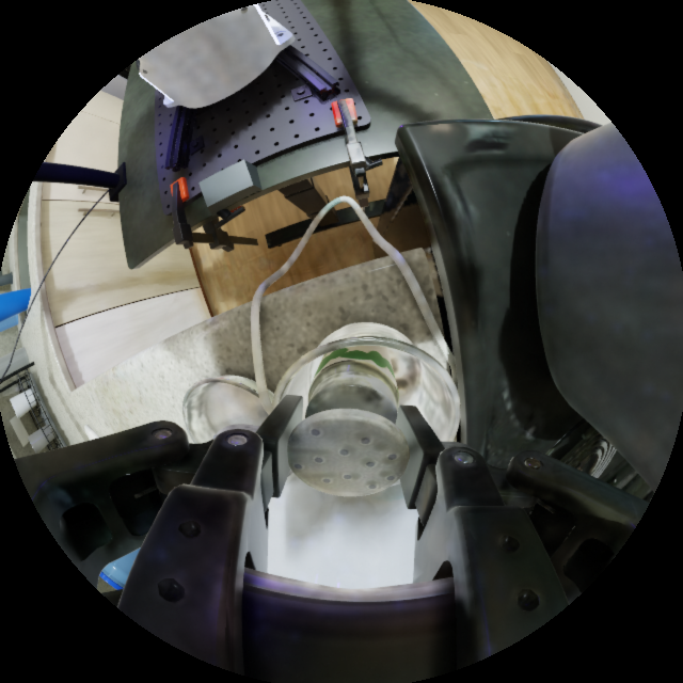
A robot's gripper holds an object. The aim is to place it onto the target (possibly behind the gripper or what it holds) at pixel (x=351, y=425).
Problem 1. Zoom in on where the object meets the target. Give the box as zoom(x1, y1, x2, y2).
zoom(220, 290, 470, 540)
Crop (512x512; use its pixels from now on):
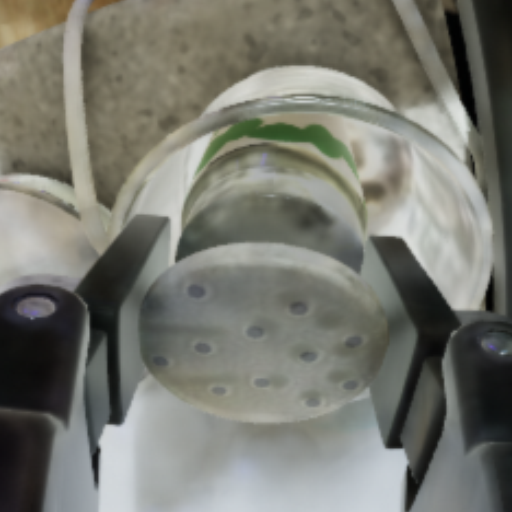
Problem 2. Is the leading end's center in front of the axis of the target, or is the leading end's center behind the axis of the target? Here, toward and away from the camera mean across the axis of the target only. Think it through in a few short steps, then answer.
Leading end at (262, 335), target at (269, 277)
Gap along the axis ≈ 26.0 mm
Pushed straight on, it lands at (271, 245)
Its miss has a component of 31.2 px toward the viewer
Scale that way ≈ 3.86 px/mm
Offset = 31.2 / 3.86 = 8.1 mm
Final answer: in front
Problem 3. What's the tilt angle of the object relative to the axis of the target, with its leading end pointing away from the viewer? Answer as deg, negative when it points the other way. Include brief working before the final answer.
If it were straight, the object would be seen about 45° from end-on
It's seen about 47° from end-on
Its rear end leans 47 - 45 = 2° away from the viewer, so its leading end points toward the viewer
Final answer: -2
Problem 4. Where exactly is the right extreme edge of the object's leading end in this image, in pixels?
(383, 340)
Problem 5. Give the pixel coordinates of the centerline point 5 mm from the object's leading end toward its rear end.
(260, 358)
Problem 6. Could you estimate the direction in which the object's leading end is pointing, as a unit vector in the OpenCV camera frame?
[0.07, -0.35, 0.93]
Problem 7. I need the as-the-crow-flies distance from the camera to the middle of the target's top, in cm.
10.6 cm
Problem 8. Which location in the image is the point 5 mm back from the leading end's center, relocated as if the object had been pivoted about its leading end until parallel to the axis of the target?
(259, 357)
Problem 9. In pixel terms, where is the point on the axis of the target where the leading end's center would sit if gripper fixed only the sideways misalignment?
(259, 368)
